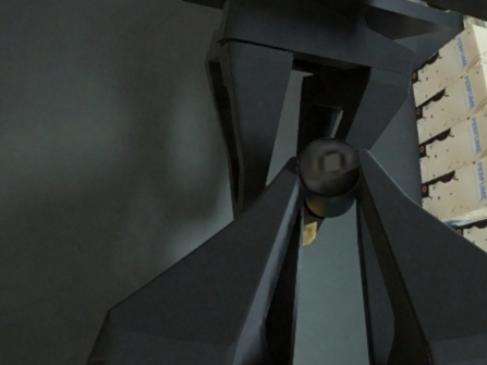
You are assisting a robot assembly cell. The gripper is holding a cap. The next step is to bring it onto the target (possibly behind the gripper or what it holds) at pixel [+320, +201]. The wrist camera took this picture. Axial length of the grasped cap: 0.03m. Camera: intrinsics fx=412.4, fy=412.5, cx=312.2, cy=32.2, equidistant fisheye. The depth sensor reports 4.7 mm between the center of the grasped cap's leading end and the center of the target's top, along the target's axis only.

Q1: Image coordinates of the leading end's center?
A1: [330, 193]
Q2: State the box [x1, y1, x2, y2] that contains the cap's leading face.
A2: [304, 169, 355, 218]
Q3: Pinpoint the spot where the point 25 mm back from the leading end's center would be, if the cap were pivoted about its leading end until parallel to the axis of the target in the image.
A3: [373, 174]
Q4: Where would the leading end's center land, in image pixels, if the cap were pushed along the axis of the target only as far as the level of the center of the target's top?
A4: [323, 196]
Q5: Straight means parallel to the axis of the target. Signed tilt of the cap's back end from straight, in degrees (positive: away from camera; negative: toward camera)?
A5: -24°
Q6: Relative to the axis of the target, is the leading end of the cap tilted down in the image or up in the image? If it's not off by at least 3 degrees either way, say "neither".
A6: Down
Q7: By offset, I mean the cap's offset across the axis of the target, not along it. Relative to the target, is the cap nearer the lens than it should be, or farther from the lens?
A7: Farther
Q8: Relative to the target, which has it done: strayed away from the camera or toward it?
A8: away
